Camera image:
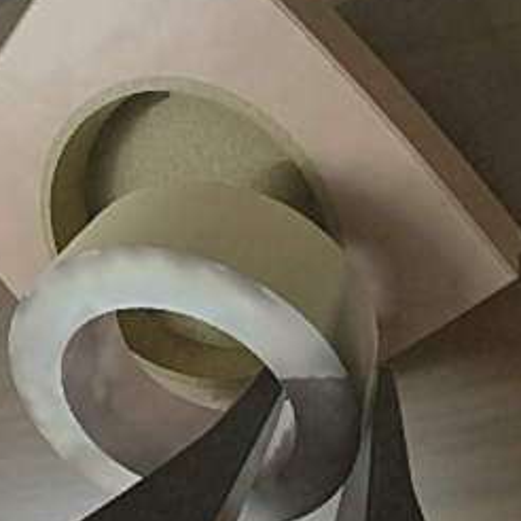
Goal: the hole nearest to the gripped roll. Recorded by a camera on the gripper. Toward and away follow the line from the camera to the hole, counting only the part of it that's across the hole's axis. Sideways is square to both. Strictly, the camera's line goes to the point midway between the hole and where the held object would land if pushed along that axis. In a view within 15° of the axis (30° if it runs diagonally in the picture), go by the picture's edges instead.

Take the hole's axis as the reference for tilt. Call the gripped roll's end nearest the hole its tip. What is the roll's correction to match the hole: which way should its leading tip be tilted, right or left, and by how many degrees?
Right, 8 degrees
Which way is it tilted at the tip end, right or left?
left
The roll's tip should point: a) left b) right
b
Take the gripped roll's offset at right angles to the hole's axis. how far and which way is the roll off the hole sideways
19.0 mm right
